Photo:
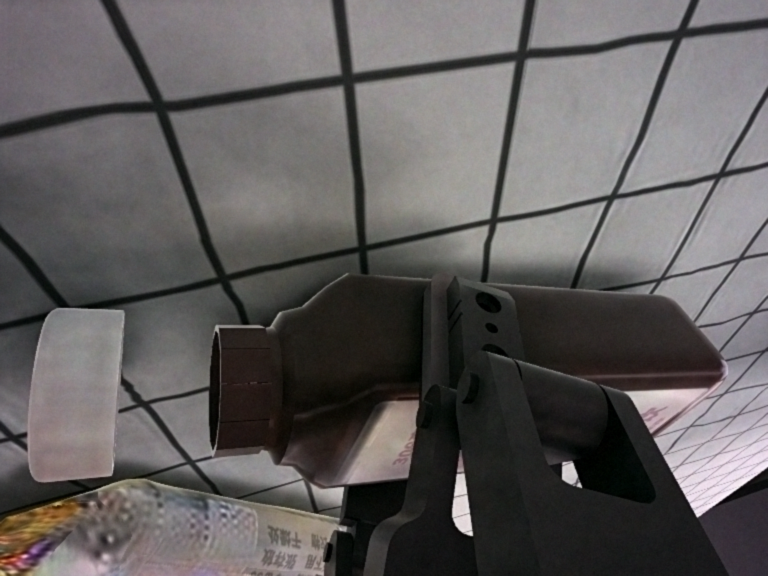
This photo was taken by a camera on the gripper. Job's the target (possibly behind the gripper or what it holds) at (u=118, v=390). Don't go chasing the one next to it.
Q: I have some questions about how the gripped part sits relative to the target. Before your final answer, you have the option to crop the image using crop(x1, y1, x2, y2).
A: crop(90, 176, 490, 576)
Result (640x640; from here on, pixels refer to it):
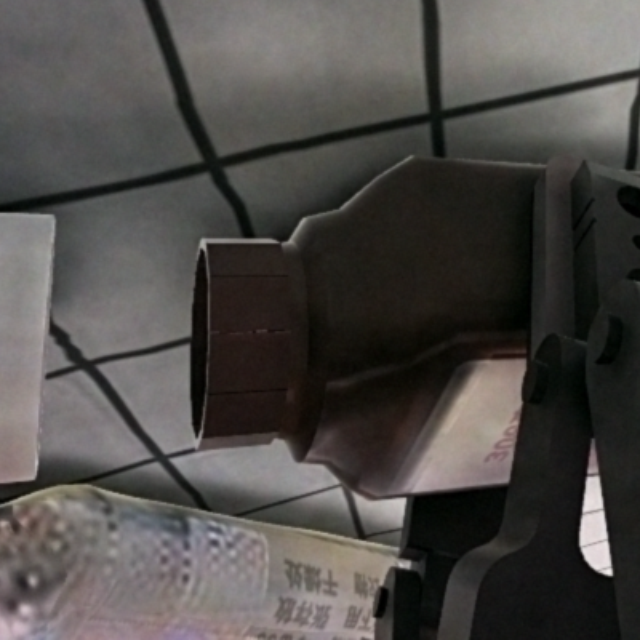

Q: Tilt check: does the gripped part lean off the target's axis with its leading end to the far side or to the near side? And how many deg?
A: 3.3° to the far side

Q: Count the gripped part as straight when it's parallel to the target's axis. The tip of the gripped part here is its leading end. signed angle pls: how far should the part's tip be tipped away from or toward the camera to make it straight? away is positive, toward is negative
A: -3.3°

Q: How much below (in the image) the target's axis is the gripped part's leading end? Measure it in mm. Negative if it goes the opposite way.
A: 0.4
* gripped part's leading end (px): [197, 341]
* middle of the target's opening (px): [45, 342]
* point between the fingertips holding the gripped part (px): [529, 311]
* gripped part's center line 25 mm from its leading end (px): [356, 336]
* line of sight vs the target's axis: 89.1°
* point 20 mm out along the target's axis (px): [190, 338]
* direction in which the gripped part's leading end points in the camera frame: [-0.92, -0.05, -0.40]
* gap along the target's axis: 20.6 mm
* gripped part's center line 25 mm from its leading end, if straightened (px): [354, 336]
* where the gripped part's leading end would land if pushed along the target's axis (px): [45, 345]
